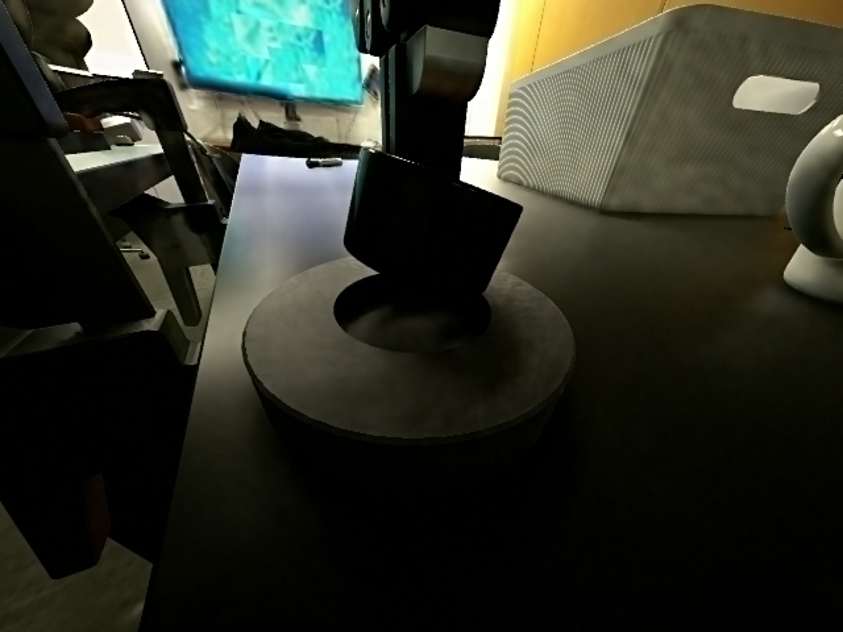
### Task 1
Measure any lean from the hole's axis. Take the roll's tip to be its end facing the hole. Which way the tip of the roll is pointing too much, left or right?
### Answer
It points too much to the left.
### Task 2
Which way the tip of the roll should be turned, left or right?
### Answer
It should be turned to the right.
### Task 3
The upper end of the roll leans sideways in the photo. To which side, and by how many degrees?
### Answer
Right, 15°
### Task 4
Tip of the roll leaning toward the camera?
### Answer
Yes
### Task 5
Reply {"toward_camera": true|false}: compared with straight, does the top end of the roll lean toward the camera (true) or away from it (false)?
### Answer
{"toward_camera": false}
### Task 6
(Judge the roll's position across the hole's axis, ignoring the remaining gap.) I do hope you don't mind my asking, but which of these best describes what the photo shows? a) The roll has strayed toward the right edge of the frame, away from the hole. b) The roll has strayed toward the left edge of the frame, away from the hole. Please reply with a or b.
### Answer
a
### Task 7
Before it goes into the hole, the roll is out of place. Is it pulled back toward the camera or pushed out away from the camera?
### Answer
Pushed out
